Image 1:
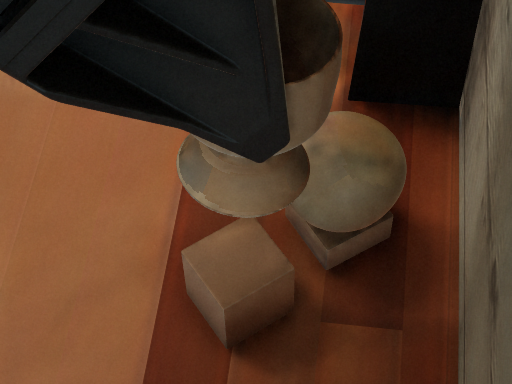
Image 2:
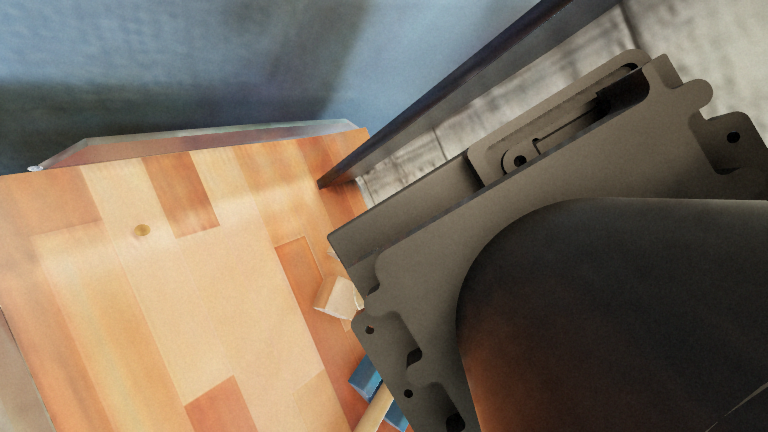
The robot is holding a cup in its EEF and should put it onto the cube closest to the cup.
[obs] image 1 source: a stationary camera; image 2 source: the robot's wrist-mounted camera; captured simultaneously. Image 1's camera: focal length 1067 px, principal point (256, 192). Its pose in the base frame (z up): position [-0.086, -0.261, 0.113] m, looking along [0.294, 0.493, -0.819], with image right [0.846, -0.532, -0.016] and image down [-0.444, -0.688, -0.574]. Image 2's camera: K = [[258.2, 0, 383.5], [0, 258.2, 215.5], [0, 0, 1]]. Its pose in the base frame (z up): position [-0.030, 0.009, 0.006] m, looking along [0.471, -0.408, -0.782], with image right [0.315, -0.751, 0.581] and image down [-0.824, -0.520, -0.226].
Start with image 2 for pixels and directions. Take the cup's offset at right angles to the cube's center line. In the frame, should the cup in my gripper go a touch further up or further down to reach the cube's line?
down

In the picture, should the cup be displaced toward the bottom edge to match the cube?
Yes

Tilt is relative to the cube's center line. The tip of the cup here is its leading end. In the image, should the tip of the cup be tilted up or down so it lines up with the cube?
up
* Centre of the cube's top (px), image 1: (237, 259)
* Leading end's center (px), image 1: (242, 168)
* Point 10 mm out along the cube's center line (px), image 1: (236, 243)
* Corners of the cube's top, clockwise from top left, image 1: (179, 249), (251, 211), (295, 269), (221, 310)
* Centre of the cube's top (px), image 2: (345, 297)
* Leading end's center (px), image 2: (376, 291)
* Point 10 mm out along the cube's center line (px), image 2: (351, 297)
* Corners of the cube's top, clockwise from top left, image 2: (338, 274), (364, 287), (352, 321), (324, 308)
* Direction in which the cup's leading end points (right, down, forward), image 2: [-0.59, 0.35, 0.73]
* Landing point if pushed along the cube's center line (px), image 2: (346, 291)
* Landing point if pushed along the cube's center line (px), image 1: (246, 248)

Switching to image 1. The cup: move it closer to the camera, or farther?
Closer

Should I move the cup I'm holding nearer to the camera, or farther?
I should move it nearer.
